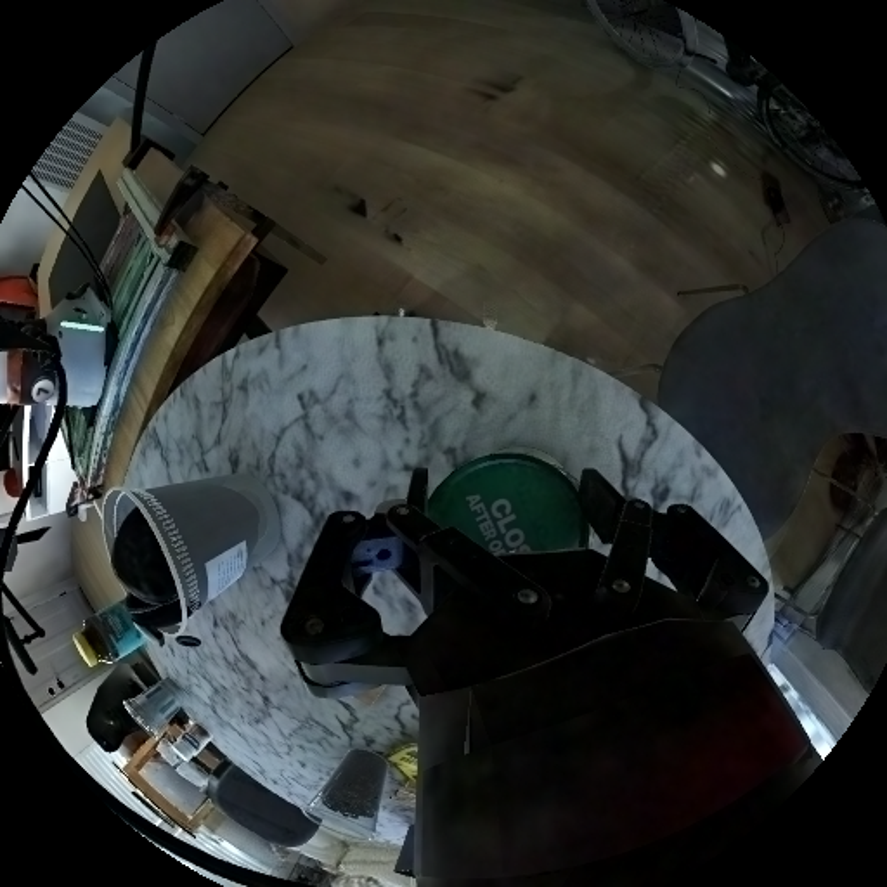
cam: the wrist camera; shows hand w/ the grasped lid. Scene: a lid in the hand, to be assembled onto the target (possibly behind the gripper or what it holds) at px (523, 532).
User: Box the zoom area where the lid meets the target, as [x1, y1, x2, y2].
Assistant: [300, 330, 670, 700]
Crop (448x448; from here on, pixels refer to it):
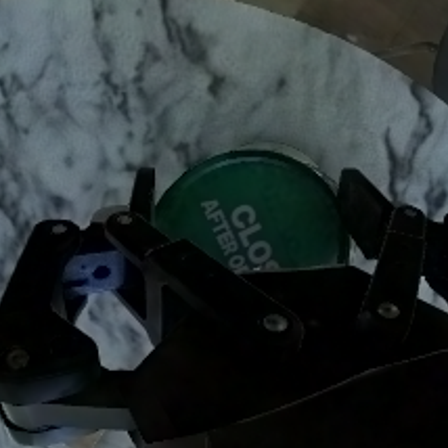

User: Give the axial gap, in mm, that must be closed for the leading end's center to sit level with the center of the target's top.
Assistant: Can't tell exactly at this size: roughly 12 to 32 mm. A closer look would settle it.

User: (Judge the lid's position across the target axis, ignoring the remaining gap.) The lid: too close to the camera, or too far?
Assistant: Too close
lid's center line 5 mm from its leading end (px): [249, 257]
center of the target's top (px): [270, 246]
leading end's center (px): [247, 254]
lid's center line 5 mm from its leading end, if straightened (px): [247, 259]

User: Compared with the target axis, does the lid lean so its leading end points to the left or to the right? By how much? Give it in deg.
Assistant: left, 12 deg

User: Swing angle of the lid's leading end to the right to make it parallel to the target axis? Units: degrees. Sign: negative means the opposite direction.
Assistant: 12

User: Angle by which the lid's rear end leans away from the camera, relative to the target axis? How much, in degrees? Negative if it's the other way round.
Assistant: -9

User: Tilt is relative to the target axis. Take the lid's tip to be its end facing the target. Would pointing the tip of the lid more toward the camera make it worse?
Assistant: No
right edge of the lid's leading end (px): [344, 241]
